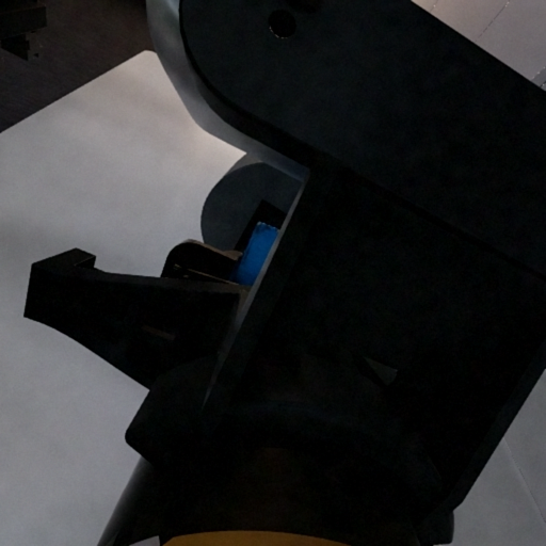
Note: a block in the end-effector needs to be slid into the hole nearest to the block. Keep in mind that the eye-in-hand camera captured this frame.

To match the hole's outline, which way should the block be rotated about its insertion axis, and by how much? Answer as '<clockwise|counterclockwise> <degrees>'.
clockwise 6.0
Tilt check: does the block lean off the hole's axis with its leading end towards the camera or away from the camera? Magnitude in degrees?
18.8 deg towards
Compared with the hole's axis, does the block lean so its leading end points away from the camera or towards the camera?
towards
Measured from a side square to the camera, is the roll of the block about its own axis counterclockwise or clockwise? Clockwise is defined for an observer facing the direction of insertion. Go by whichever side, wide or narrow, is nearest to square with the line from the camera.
clockwise
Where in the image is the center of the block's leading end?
(282,255)
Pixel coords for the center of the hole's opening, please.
(277,245)
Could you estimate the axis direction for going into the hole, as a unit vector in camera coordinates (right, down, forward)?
[0.21, -0.65, 0.73]
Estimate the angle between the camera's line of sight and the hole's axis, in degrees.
36.9
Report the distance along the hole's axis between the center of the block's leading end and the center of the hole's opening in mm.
9.7 mm
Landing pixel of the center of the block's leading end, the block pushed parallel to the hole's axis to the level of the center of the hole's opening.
(285,246)
